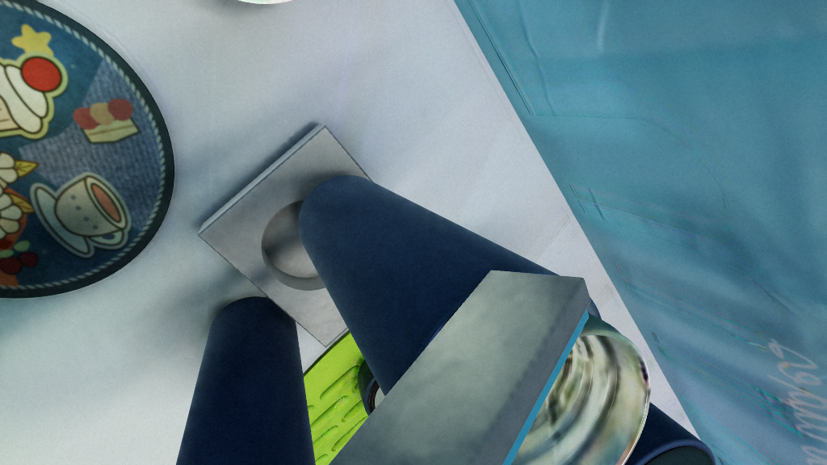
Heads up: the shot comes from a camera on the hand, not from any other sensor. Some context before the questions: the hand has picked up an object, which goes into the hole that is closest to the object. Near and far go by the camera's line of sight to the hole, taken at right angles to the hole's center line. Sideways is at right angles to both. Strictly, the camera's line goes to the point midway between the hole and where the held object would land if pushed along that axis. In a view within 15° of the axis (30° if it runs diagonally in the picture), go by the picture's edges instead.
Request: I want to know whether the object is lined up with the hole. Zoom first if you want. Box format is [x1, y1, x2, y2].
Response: [190, 100, 540, 450]
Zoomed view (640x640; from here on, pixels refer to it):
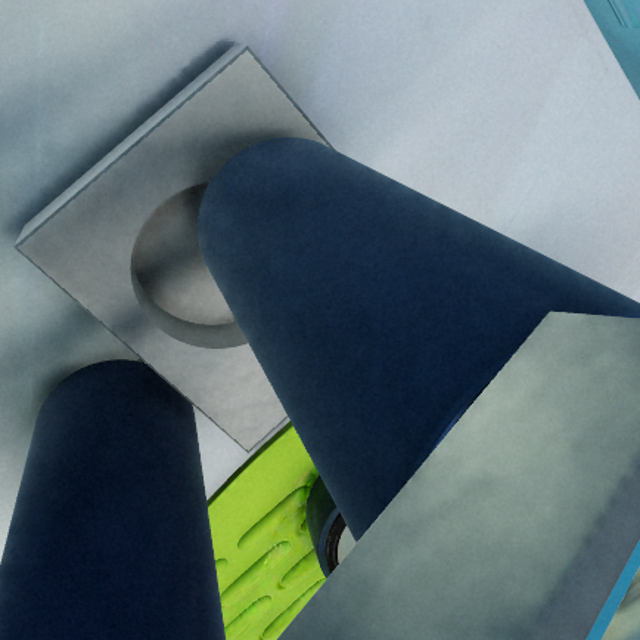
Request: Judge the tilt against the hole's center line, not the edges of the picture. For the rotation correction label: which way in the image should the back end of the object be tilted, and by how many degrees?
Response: Left, 4°
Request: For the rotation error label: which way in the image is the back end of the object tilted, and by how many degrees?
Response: Right, 4°
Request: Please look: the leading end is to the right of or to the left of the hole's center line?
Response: Right
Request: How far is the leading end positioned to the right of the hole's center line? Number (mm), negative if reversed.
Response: 27.7
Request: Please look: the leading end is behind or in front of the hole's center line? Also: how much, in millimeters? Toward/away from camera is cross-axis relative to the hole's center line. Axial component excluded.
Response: 9.8 mm in front
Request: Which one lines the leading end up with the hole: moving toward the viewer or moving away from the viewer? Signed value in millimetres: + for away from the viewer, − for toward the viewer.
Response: 9.8
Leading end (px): (286, 223)
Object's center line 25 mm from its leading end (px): (304, 241)
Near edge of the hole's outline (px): (182, 189)
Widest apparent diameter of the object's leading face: 174 px
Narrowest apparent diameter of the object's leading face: 164 px
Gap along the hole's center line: 16.7 mm
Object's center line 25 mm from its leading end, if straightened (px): (299, 242)
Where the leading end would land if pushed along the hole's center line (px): (278, 213)
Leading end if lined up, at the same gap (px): (227, 280)
